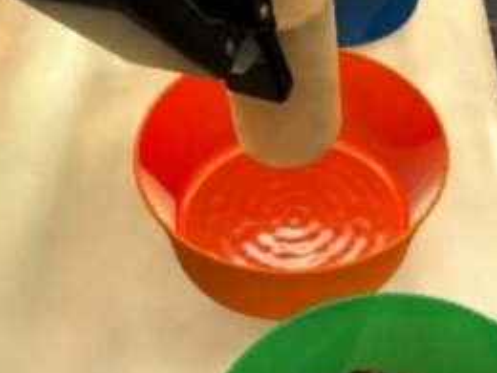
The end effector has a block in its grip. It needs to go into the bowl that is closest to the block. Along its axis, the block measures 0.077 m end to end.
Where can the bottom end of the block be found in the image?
[289, 124]
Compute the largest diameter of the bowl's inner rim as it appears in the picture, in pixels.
305 px
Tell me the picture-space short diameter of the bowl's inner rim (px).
224 px
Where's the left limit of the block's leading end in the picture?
[236, 127]
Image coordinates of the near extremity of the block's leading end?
[289, 170]
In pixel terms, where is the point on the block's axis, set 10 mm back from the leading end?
[286, 109]
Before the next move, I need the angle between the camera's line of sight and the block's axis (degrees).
33 degrees
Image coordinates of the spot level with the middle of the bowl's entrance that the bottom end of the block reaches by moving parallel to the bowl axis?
[288, 158]
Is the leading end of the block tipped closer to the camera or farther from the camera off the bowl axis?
Farther
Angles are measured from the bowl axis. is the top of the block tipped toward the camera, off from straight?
yes
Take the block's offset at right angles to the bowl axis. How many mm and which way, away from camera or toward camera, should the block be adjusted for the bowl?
8 mm away from the camera.
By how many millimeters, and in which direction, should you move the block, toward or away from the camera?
8 mm away from the camera
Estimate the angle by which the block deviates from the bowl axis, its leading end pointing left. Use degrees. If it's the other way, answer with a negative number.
-6
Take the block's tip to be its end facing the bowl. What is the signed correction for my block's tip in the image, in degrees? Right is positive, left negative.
-6°
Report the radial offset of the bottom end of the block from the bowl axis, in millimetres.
9 mm
